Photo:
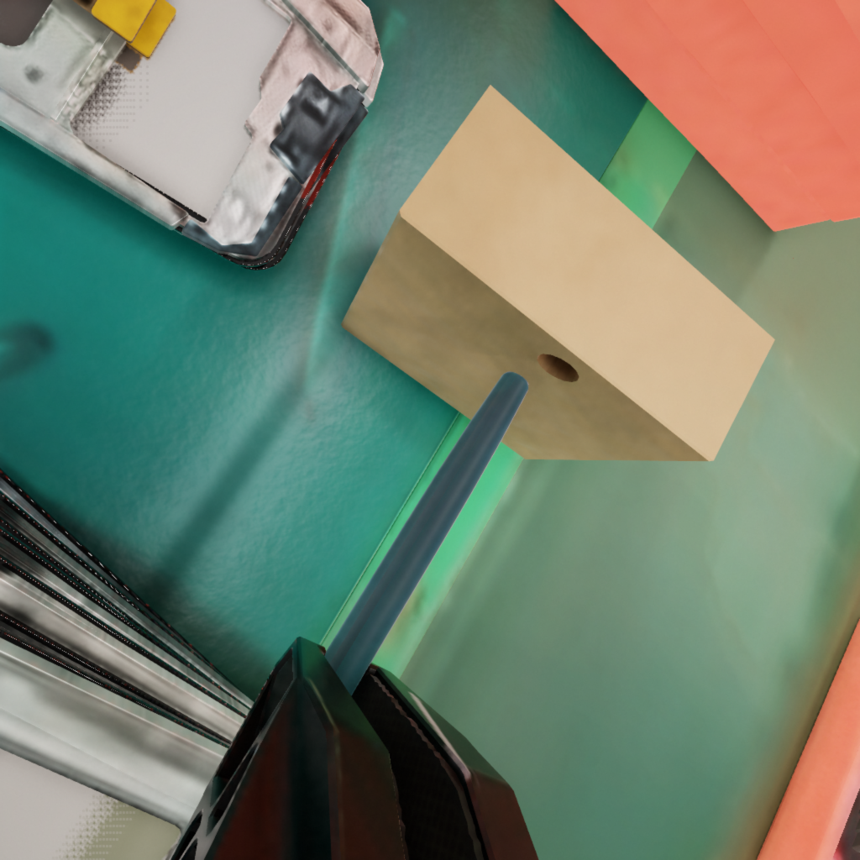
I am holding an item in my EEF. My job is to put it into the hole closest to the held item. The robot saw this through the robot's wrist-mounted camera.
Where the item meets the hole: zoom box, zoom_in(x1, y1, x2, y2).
zoom_in(390, 330, 650, 590)
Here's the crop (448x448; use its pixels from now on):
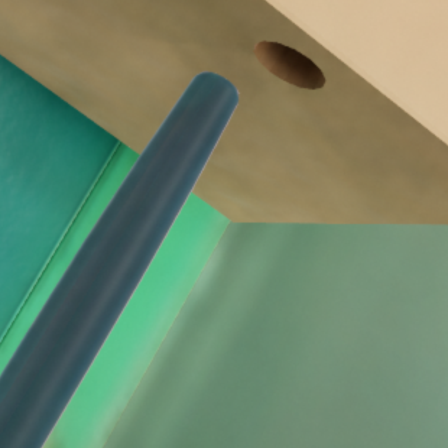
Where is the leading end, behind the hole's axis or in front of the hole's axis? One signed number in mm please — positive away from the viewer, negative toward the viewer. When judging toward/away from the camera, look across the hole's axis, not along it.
-4.5
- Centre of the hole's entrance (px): [289, 65]
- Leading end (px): [221, 81]
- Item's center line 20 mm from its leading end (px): [120, 248]
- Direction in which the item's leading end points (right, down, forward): [0.52, -0.83, 0.20]
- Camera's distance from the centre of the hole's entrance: 10.2 cm
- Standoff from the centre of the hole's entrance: 7.0 mm
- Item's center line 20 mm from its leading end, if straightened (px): [119, 247]
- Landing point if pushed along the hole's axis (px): [255, 25]
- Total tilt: 0°
